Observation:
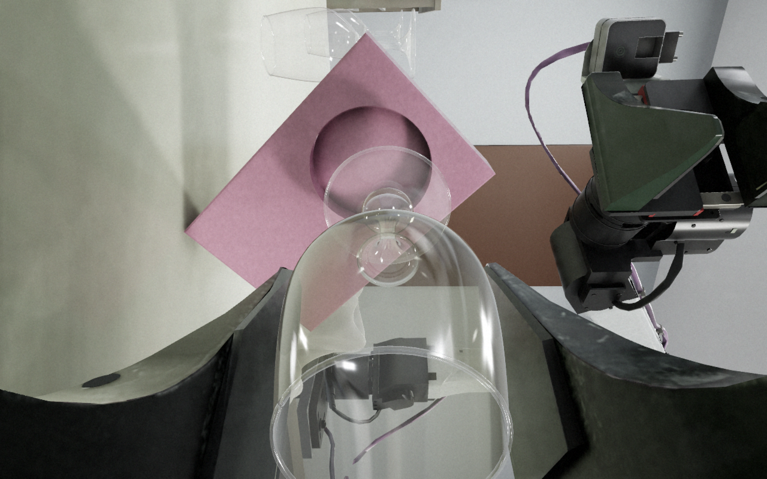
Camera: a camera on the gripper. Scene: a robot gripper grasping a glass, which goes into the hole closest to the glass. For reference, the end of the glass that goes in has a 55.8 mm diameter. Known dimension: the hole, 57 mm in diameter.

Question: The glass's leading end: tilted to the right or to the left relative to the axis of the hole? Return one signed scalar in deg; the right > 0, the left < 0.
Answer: -0.9
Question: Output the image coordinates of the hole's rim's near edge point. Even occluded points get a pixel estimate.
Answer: (375, 106)
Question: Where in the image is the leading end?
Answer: (387, 207)
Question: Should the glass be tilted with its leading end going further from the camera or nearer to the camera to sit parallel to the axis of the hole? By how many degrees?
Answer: Further, 0.9 deg
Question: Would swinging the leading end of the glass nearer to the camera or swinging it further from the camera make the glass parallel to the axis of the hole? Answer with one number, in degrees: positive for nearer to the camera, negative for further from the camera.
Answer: -0.9
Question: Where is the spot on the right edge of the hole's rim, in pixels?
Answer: (431, 173)
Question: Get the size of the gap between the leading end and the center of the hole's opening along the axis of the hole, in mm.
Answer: 19.1 mm
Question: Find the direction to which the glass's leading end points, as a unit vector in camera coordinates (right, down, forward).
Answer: [0.00, -0.45, 0.89]
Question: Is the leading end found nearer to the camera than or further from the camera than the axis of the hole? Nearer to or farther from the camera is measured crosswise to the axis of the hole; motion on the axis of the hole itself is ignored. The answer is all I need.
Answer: Further
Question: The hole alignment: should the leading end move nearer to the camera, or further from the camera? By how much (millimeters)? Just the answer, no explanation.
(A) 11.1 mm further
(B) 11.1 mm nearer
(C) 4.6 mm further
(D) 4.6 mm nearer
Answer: B
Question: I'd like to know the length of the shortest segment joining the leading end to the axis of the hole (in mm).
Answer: 14.3 mm
